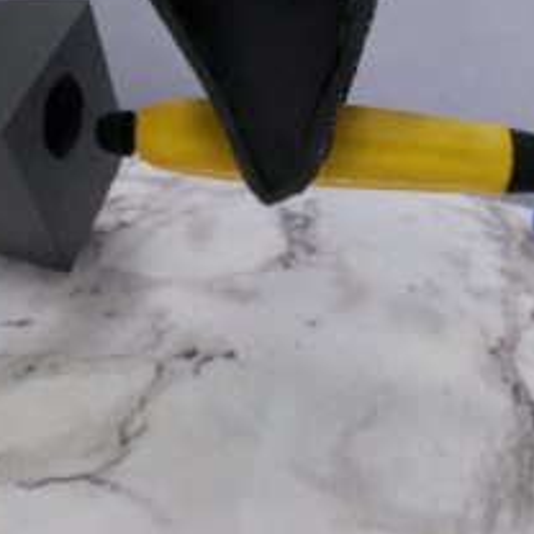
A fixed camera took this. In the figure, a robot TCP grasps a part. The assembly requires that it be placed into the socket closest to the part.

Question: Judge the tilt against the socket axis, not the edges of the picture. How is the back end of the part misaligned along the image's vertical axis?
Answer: Tilted up
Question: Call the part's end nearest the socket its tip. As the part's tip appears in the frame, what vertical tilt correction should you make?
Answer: Tip tilted up
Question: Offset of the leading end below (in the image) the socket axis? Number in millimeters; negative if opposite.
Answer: +3.0
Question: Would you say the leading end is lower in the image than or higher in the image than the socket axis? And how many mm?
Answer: 3.0 mm lower
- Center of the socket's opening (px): (64, 117)
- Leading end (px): (99, 132)
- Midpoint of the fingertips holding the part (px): (325, 151)
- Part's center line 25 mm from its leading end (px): (190, 136)
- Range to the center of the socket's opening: 14.4 cm
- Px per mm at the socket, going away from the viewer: 1.7
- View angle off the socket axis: 63 deg
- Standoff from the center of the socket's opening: 10.6 mm
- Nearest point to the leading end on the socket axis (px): (99, 121)
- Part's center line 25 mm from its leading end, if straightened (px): (190, 145)
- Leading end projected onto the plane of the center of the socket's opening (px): (65, 128)
